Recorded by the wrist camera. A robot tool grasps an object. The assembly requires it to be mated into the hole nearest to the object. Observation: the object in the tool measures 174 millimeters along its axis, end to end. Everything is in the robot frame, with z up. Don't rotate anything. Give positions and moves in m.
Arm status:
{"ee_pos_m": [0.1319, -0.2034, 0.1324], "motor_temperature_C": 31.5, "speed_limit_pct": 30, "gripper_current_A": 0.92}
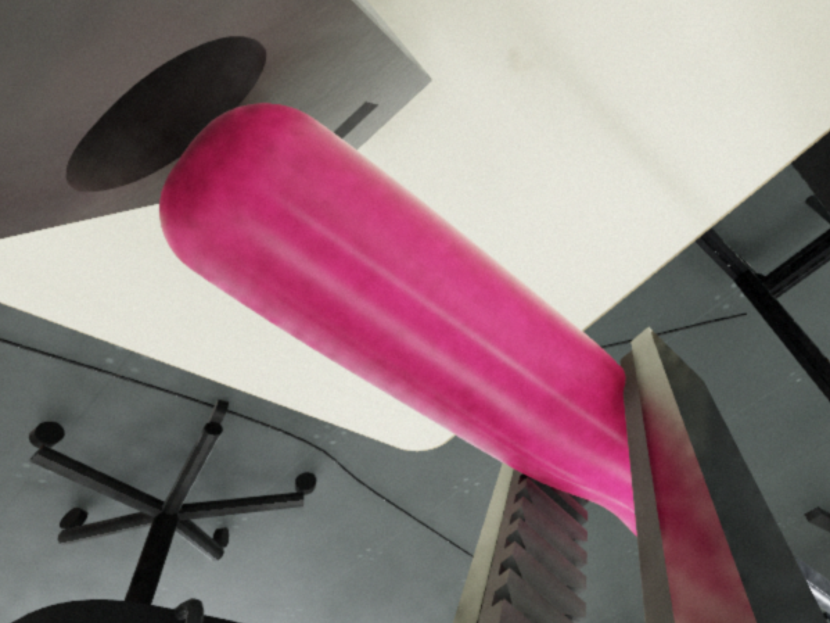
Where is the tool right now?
[0.1319, -0.2034, 0.1324]
